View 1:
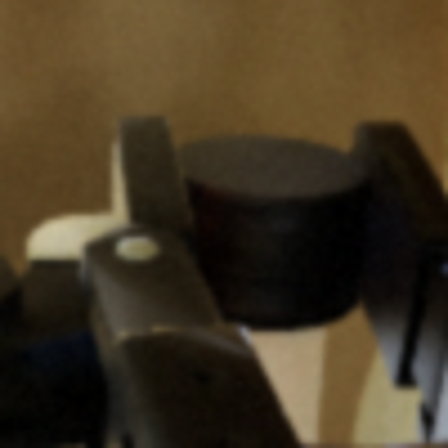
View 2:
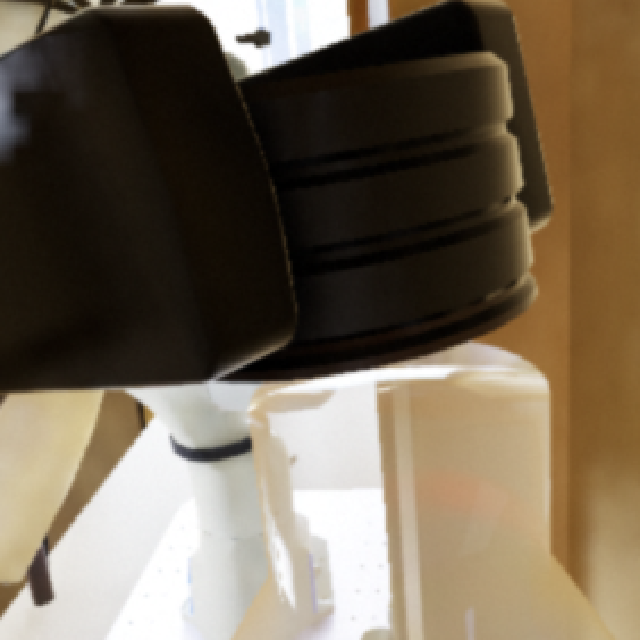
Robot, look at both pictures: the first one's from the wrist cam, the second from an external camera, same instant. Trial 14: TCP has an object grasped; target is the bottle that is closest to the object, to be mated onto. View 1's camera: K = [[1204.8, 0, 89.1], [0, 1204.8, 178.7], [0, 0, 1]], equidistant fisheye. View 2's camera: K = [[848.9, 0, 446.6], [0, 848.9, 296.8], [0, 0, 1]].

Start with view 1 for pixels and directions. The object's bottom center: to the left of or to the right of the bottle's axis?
Right
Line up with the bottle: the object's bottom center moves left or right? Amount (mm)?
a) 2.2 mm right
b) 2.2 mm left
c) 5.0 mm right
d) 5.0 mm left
b
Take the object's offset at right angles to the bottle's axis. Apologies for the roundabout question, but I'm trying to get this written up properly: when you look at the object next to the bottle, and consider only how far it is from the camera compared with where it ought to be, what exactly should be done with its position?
Move it farther from the camera
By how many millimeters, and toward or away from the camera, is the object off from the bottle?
2.4 mm toward the camera.
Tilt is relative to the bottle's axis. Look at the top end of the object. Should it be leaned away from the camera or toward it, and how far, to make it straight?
Away from the camera, 8 degrees
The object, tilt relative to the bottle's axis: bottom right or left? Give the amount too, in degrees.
1° left
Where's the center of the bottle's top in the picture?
(240, 326)
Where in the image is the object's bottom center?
(257, 288)
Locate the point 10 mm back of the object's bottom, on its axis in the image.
(262, 223)
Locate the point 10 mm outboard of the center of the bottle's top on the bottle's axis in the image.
(244, 261)
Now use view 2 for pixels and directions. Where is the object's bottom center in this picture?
(355, 317)
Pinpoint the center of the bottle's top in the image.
(400, 391)
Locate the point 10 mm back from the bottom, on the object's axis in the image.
(332, 196)
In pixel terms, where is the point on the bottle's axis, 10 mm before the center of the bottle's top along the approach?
(392, 278)
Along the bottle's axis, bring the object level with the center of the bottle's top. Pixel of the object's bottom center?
(361, 392)
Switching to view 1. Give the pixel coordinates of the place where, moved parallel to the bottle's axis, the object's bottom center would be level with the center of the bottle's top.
(255, 332)
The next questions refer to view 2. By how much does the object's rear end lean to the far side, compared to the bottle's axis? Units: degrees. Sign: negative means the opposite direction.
+5
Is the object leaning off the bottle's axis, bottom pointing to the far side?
No
